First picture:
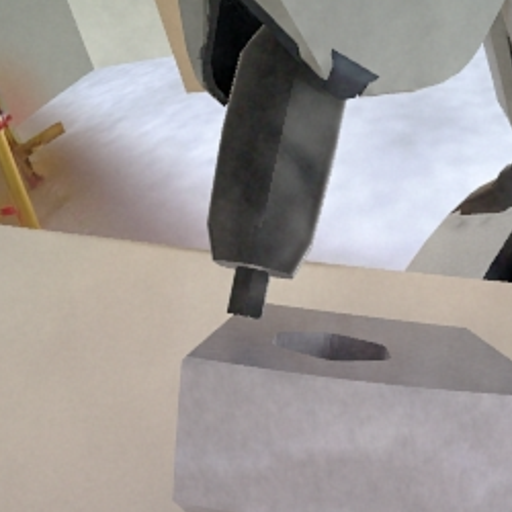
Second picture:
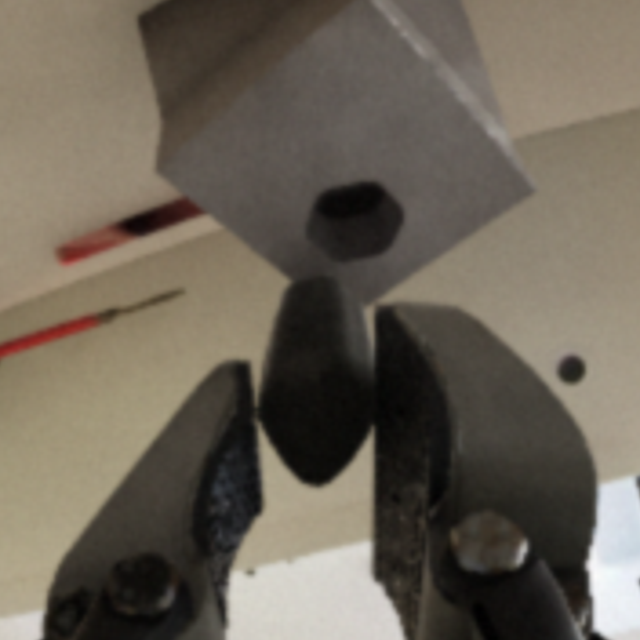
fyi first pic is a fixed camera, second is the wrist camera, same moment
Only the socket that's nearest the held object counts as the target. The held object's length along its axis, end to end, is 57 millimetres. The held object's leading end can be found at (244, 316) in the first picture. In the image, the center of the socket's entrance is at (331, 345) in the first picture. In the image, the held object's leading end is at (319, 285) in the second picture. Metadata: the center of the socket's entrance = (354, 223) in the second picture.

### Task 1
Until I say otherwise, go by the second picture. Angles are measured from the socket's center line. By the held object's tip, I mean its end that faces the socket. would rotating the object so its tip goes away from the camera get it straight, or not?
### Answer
no
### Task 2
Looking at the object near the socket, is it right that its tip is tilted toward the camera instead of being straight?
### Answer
No
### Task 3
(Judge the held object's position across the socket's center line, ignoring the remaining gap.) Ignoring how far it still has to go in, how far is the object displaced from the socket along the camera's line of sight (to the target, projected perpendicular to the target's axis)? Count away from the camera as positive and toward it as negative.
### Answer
+11.0 mm
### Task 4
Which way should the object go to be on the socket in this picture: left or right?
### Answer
right
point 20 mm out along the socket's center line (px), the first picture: (348, 216)
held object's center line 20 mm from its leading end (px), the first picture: (271, 186)
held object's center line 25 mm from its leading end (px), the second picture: (318, 354)
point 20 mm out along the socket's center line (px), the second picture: (368, 288)
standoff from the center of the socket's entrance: 3.5 mm
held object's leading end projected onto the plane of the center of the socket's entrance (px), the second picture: (318, 274)
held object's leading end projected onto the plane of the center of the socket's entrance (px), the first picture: (241, 339)
